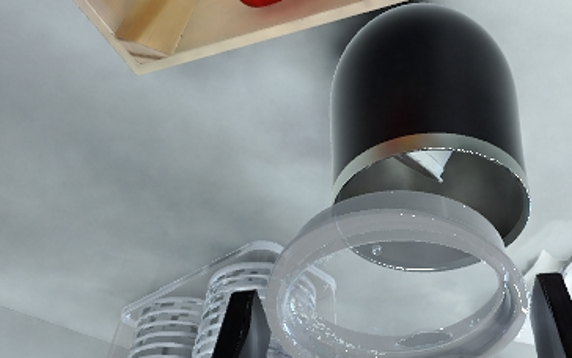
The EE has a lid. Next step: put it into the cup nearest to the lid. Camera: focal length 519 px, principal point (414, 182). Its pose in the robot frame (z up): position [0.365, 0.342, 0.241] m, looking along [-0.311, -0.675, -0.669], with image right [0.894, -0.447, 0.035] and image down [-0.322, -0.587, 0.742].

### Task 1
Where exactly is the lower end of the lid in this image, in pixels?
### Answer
(399, 273)
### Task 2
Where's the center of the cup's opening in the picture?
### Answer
(431, 218)
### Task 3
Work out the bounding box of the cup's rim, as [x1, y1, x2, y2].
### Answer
[336, 151, 526, 269]
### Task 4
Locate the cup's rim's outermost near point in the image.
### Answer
(430, 150)
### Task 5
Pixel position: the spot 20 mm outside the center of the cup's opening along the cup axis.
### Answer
(434, 261)
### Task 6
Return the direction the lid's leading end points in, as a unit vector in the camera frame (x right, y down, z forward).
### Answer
[-0.04, -0.64, 0.77]
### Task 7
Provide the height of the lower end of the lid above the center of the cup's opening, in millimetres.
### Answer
35.2 mm
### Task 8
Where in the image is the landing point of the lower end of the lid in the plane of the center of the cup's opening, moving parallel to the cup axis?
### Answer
(397, 191)
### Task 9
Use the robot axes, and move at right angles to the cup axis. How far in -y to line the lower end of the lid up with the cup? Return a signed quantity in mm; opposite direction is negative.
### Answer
20.8
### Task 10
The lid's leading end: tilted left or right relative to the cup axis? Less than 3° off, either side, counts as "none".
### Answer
none
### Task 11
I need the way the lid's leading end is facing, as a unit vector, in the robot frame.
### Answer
[-0.07, -0.13, -0.99]
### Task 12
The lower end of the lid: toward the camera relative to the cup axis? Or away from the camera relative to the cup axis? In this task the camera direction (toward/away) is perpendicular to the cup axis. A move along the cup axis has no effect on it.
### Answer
toward
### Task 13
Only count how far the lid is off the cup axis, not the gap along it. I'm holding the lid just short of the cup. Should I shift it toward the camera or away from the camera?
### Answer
I should shift it away from the camera.
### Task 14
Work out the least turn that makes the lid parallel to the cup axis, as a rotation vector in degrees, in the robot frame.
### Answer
[7, -4, 0]
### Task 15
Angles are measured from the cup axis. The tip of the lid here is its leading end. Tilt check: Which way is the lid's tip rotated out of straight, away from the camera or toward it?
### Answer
The tip is rotated 8.3° away from the camera.
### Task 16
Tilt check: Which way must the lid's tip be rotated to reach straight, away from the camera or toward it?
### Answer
The tip must be rotated 8.3° toward the camera.
